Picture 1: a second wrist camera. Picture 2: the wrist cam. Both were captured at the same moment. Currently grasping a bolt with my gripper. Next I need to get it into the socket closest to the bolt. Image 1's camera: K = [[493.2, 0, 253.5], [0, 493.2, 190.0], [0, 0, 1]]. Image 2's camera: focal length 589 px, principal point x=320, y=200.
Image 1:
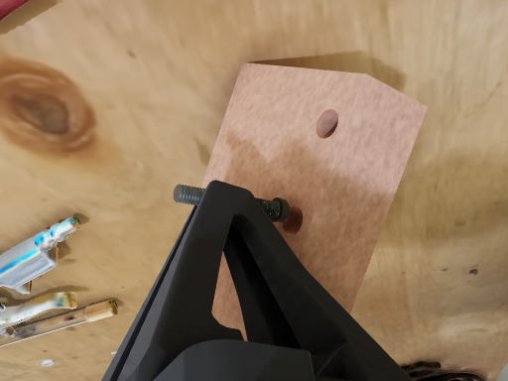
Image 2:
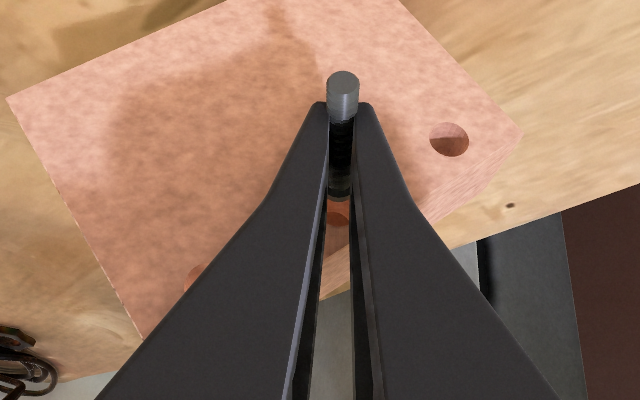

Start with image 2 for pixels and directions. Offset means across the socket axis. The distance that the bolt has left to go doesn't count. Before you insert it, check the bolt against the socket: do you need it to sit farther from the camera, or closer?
Closer
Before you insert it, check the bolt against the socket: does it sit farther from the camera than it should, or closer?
Farther
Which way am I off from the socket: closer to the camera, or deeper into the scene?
Deeper into the scene.
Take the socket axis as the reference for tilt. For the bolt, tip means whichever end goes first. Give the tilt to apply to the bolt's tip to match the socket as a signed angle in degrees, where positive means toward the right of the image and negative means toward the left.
-5°
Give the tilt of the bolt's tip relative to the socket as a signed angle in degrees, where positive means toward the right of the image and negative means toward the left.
+5°
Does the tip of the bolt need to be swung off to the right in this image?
No.
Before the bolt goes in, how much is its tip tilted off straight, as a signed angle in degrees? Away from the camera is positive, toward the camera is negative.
+2°
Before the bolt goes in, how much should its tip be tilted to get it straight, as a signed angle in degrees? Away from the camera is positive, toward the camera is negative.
-2°
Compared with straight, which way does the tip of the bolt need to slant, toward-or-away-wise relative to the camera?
Toward the camera
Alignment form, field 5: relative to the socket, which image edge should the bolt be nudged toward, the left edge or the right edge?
Right edge
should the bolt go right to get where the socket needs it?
yes
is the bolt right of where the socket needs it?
no
